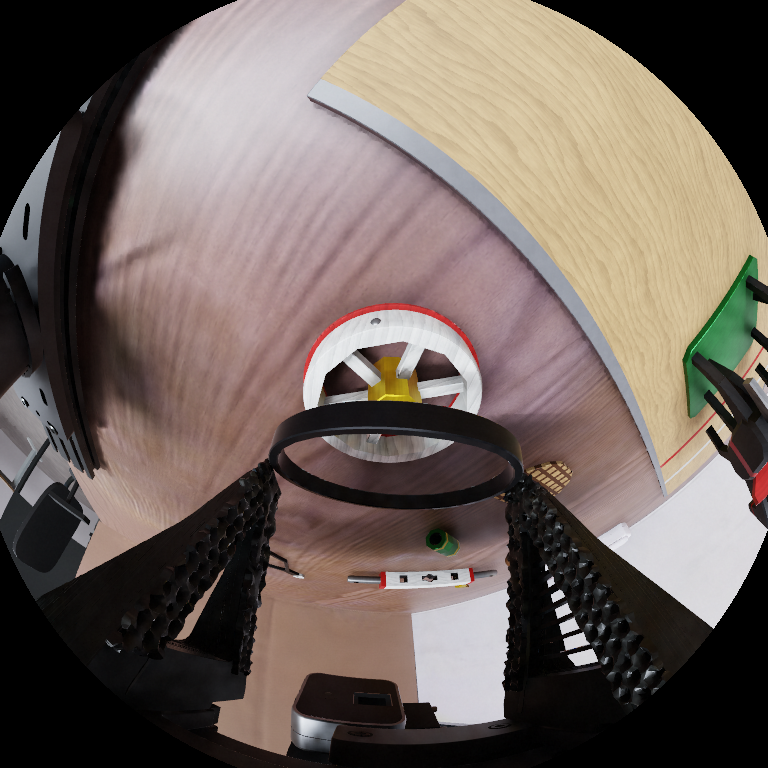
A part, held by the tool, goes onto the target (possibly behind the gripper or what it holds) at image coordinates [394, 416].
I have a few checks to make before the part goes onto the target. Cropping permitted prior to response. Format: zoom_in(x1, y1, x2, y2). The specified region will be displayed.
zoom_in(260, 250, 610, 600)
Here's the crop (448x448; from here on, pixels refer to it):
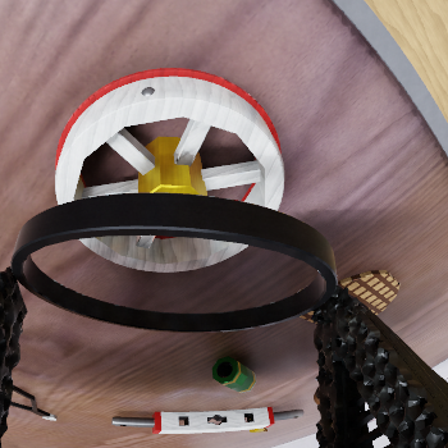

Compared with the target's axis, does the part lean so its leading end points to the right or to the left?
right

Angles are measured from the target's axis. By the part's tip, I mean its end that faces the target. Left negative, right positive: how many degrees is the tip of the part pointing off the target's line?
7°

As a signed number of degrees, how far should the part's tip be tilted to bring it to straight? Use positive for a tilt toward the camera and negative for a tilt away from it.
-16°
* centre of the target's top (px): (171, 213)
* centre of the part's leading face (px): (173, 277)
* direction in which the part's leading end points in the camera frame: [0.08, -0.80, 0.59]
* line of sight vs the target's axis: 44°
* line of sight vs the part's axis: 70°
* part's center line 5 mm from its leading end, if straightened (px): (174, 295)
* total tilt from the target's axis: 17°
